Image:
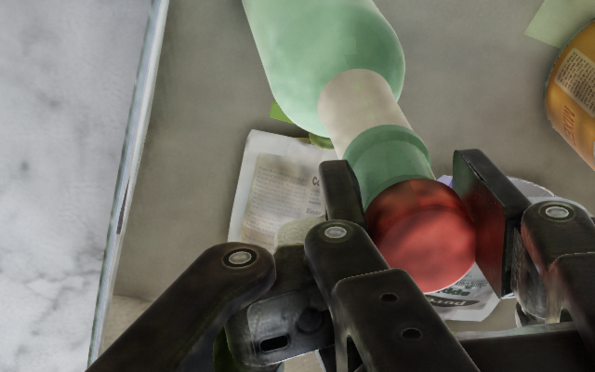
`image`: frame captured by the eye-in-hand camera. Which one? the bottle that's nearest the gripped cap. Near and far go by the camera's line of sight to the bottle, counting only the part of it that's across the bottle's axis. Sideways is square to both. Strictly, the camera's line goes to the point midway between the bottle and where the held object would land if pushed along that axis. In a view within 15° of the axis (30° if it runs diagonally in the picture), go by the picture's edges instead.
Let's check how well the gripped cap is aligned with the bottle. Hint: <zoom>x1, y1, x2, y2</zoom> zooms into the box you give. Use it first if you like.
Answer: <zoom>320, 140, 490, 310</zoom>
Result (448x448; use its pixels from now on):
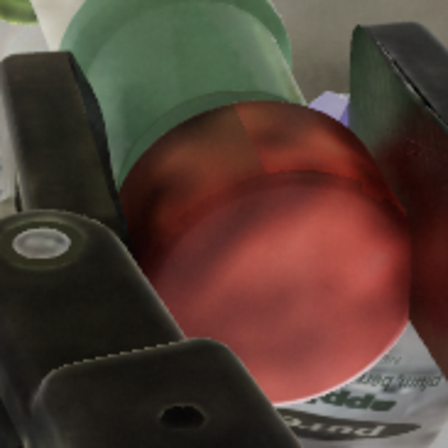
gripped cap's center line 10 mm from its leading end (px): [273, 276]
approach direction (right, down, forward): [-0.11, -0.54, 0.83]
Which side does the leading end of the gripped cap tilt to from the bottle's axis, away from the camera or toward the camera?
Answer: away
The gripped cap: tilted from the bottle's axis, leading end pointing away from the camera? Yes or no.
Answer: yes
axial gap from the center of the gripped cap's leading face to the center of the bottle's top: 0.0042 m
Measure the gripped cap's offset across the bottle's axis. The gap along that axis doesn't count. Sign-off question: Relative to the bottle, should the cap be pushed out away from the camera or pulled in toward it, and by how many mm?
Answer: In toward the camera, 1.9 mm
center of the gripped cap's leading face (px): [246, 218]
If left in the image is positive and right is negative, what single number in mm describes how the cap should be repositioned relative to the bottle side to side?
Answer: +0.6 mm
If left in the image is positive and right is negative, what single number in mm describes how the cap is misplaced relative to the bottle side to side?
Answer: -0.6 mm
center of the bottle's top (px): [223, 181]
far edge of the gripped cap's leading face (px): [290, 320]
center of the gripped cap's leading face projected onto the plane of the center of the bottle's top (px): [235, 193]
